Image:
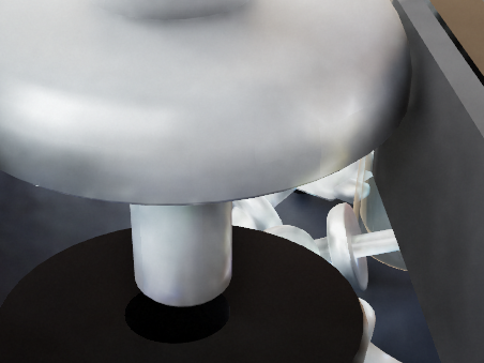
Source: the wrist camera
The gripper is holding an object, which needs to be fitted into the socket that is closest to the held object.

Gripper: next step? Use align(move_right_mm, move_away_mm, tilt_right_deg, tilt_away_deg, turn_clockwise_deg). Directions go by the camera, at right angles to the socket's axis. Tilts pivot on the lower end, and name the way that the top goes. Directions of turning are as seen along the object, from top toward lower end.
align(-0.7, -0.1, -1, 5, 0)
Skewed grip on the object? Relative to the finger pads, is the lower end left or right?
Right
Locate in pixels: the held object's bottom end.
(183, 278)
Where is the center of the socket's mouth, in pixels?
(177, 311)
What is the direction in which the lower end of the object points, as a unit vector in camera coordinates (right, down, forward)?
[0.03, 0.87, 0.48]
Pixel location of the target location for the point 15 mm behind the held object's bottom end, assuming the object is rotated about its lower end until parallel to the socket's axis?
(175, 120)
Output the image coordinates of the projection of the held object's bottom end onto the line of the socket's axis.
(175, 279)
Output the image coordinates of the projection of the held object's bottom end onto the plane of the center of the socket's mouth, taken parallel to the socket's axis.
(184, 310)
